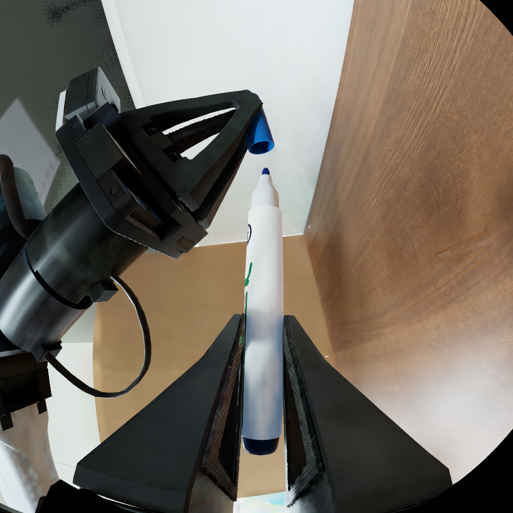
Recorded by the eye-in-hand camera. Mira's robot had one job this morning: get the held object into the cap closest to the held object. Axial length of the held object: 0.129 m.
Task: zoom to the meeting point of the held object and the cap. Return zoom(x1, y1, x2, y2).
zoom(190, 90, 320, 220)
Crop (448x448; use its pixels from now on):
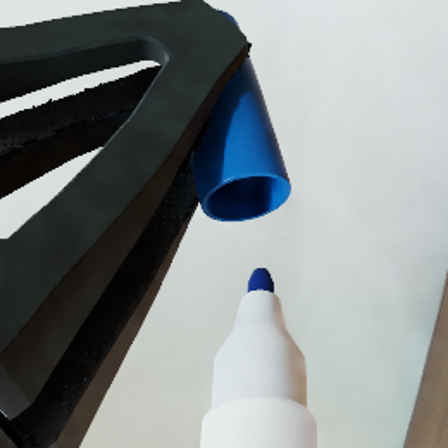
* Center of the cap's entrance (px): (246, 198)
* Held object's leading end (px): (260, 269)
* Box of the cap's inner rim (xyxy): [206, 176, 286, 219]
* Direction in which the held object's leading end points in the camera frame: [0.03, -0.93, 0.37]
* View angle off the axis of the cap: 59.8°
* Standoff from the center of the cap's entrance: 17.6 mm
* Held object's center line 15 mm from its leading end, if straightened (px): (283, 360)
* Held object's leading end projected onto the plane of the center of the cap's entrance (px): (235, 174)
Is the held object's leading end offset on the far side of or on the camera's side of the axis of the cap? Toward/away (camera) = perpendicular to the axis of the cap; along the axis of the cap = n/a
Camera's side
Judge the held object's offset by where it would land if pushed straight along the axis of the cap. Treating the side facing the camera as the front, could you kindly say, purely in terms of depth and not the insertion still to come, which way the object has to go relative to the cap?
Toward the back
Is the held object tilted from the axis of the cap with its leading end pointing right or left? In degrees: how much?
11.0° right
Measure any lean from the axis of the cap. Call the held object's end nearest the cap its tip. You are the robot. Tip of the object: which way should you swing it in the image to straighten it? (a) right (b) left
b
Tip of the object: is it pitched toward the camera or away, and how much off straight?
Away, 16.8°
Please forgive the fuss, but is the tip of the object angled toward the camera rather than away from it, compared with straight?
No
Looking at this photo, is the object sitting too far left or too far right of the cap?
It's sitting too far left.
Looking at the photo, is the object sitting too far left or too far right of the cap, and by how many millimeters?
Too far left, 0.7 mm
